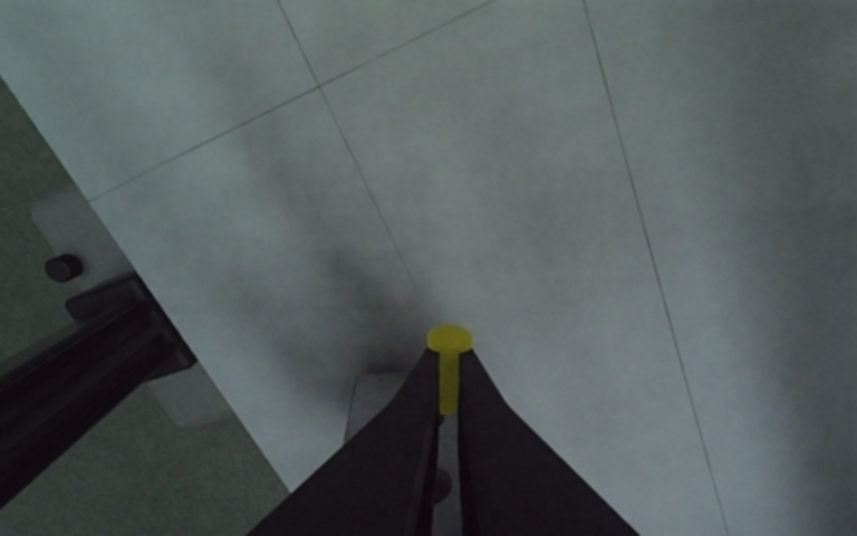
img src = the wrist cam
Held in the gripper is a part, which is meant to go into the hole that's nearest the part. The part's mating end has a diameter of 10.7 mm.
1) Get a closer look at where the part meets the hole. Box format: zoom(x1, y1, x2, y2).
zoom(260, 206, 590, 536)
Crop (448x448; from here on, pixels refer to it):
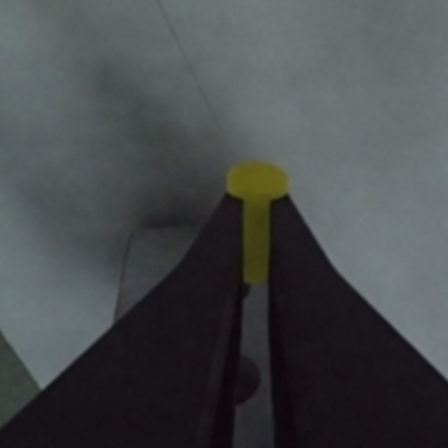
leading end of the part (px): (251, 277)
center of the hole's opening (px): (228, 378)
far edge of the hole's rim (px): (226, 352)
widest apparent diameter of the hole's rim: 65 px
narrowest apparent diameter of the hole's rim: 53 px
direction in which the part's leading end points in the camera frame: [-0.04, 0.92, 0.39]
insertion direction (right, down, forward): [0.08, 0.93, 0.35]
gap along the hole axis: 29.2 mm
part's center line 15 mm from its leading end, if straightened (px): (246, 214)
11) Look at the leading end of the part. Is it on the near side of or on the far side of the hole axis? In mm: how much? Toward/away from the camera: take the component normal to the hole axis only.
2.8 mm to the near side
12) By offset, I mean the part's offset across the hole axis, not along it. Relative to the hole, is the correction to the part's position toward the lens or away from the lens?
Away from the lens
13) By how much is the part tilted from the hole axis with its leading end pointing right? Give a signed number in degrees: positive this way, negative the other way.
-6
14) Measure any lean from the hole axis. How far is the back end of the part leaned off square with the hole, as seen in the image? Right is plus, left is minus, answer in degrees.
6°
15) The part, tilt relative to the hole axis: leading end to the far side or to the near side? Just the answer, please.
far side
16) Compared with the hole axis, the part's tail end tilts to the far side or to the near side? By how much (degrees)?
3° to the near side
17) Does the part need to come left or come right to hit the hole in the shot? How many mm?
Left, 6.8 mm
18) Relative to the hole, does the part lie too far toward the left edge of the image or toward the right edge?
It lies too far toward the right edge.
